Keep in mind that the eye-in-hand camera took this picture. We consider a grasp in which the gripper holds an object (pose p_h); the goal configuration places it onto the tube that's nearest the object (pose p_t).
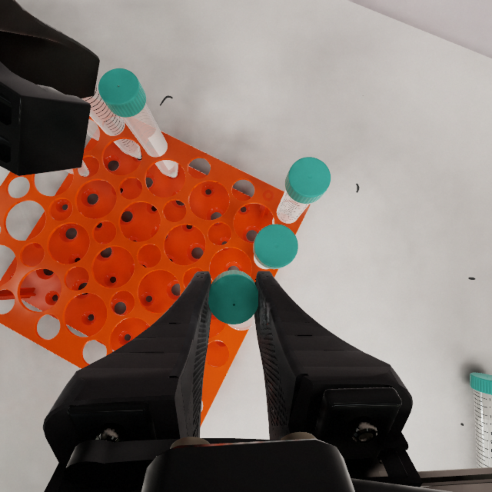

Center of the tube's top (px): (241, 311)
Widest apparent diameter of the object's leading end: 48 px
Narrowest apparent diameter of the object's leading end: 47 px
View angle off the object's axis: 13.6 deg
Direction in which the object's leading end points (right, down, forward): [-0.07, -0.06, 1.00]
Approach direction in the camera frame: [-0.01, 0.14, 0.99]
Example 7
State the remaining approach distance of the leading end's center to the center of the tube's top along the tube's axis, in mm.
Unclear when looking along the axis: roughly 0 to 7 mm. A look from the side would help.
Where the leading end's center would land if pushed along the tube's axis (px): (233, 293)
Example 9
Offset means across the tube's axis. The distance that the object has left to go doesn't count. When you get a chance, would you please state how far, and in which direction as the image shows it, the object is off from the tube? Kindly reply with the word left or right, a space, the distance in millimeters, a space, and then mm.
left 4 mm
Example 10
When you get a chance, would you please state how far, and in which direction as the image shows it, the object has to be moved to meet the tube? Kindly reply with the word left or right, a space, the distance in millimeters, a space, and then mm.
right 4 mm
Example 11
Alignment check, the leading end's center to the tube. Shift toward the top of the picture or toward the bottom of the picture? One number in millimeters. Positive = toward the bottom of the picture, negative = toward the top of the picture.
8
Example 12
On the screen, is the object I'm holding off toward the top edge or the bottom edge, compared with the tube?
top
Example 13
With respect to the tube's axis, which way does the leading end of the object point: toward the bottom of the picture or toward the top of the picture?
Up
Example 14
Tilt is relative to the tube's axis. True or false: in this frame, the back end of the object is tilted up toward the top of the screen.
False
